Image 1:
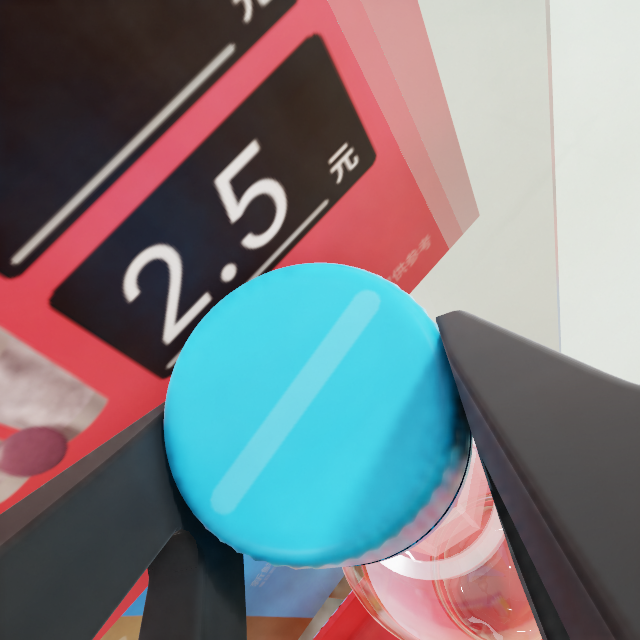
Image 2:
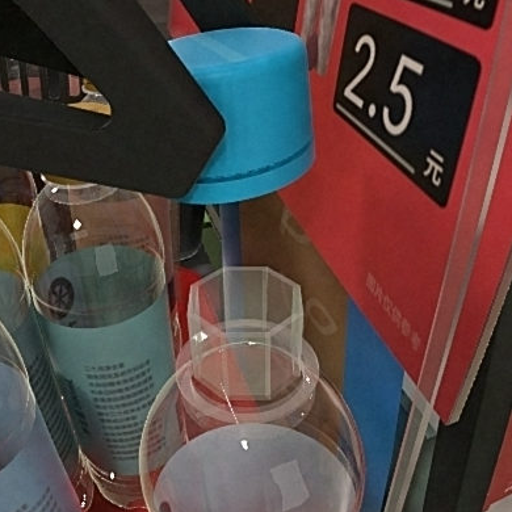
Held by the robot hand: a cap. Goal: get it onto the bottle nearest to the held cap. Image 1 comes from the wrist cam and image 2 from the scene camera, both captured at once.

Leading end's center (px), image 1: (348, 434)
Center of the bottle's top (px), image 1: (402, 466)
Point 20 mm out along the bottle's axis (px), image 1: (367, 432)
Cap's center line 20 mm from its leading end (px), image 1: (298, 399)
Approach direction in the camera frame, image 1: [0.35, 0.44, 0.83]
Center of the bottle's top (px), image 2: (245, 299)
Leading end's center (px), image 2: (230, 161)
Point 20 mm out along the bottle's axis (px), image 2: (245, 210)
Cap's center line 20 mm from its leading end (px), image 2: (215, 49)
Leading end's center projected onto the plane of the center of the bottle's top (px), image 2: (231, 295)
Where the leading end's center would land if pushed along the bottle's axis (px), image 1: (404, 485)
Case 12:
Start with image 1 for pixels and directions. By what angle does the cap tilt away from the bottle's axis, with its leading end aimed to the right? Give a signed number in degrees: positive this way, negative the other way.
-5
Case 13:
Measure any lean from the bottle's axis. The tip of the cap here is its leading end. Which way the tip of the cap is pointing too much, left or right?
It points too much to the left.
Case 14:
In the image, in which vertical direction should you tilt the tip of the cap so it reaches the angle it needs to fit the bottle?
Down
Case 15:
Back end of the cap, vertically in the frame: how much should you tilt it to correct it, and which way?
7°, up
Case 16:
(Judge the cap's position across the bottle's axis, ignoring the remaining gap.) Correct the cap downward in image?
No
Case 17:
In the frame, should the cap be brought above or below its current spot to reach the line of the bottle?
Above
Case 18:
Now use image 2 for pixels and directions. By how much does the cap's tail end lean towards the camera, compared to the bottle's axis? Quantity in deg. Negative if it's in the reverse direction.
1
